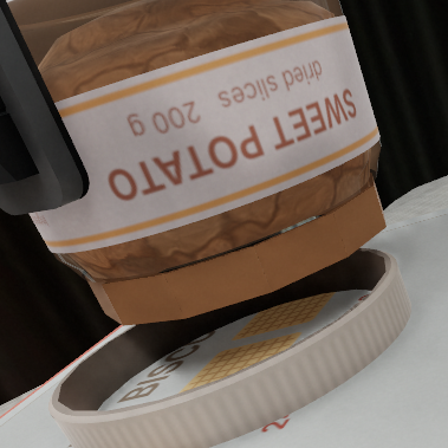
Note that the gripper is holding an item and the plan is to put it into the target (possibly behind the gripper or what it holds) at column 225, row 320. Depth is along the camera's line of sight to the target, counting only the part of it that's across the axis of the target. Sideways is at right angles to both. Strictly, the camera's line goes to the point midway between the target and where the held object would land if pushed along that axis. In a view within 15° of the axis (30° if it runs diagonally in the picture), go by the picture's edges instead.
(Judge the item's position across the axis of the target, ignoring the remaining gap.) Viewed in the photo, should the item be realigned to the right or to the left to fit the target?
Left
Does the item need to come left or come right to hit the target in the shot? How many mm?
Left, 11.3 mm
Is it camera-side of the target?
No.
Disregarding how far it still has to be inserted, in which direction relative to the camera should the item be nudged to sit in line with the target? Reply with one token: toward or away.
toward
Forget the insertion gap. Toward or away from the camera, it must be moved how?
Toward the camera
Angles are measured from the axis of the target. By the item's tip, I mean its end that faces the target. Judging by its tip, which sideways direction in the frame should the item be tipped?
Right
